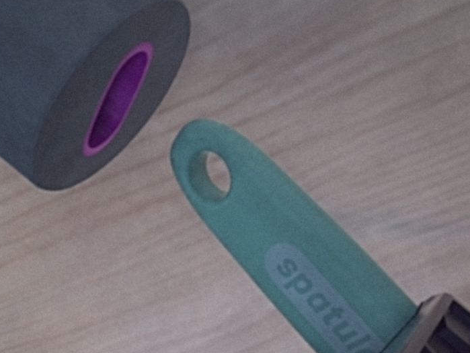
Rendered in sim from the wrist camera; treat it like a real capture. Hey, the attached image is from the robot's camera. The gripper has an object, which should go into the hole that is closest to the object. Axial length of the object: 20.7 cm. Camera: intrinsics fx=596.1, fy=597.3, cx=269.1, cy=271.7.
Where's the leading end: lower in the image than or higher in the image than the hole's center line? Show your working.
Leading end at [180, 132], hole at [117, 102]
Gap along the axis ≈ 10.5 mm
Pushed straight in, it lands at [126, 87]
Its miss has a component of 17.1 px toward the top of the picture
Scale that way ≈ 6.68 px/mm
Offset = 17.1 / 6.68 = 2.6 mm
Answer: higher
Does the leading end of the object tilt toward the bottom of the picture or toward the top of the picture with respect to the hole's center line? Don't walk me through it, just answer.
up
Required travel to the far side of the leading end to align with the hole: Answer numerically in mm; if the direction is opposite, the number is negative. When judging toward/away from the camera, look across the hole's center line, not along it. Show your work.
Leading end at [180, 132], hole at [117, 102]
Gap along the axis ≈ 10.5 mm
Pushed straight in, it lands at [126, 87]
Its miss has a component of 1.1 px to the near side
Scale that way ≈ 2.52 px/mm
Offset = 1.1 / 2.52 = 0.4 mm
Answer: +0.4
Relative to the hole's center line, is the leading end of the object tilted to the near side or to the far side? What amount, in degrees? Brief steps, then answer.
If it were straight, the object would be seen about 75° from end-on
It's seen about 71° from end-on
Its tail end leans 75 - 71 = 4° to the near side, so its leading end points to the far side
Answer: far side, 4°
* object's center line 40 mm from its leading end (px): [365, 329]
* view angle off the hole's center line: 69°
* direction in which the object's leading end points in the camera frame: [-0.68, -0.73, 0.06]
